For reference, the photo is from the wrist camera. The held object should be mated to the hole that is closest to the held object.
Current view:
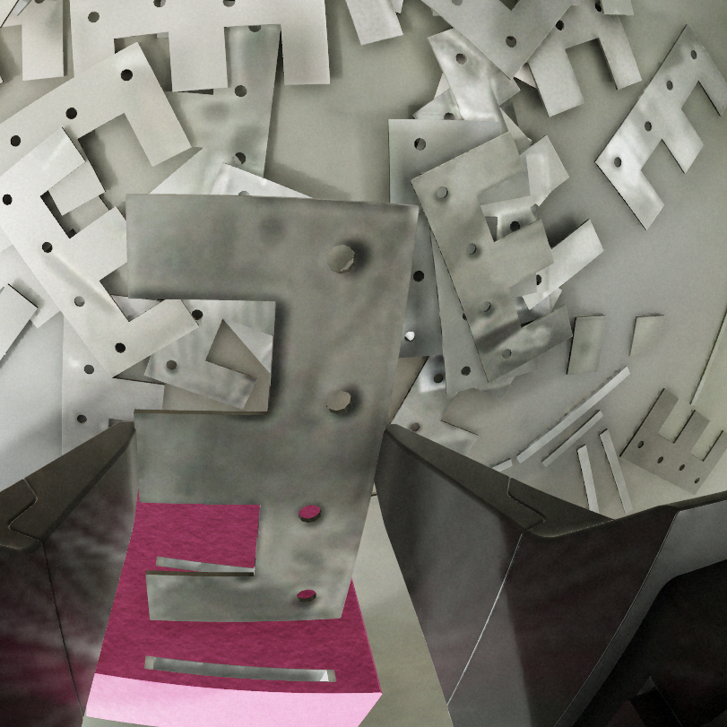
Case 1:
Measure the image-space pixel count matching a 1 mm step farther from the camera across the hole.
2.7
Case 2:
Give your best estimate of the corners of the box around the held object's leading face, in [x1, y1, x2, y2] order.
[149, 614, 340, 619]
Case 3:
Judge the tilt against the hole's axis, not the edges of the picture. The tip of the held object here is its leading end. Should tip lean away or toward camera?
toward
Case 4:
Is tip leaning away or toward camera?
away
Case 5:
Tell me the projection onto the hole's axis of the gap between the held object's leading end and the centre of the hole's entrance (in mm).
26.9 mm
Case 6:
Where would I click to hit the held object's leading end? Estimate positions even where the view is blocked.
[246, 619]
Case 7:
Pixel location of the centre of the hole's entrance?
[242, 672]
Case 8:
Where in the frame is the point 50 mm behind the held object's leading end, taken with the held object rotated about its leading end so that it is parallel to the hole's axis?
[297, 464]
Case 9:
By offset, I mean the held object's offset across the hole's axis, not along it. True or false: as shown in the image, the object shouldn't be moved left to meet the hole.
True
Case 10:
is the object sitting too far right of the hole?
no
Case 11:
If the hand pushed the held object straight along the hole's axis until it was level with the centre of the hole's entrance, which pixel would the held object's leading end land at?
[226, 674]
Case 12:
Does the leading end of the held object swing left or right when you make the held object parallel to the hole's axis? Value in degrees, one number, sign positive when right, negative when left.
-8
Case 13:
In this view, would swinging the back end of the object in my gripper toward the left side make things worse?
Yes
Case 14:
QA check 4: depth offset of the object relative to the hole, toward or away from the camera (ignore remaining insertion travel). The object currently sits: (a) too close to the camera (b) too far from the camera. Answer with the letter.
a
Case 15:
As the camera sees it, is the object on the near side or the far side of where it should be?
the near side
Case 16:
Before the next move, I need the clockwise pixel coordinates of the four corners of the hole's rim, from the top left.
[154, 657], [326, 670], [328, 681], [153, 669]
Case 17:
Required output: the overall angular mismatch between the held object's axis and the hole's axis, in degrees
9 deg
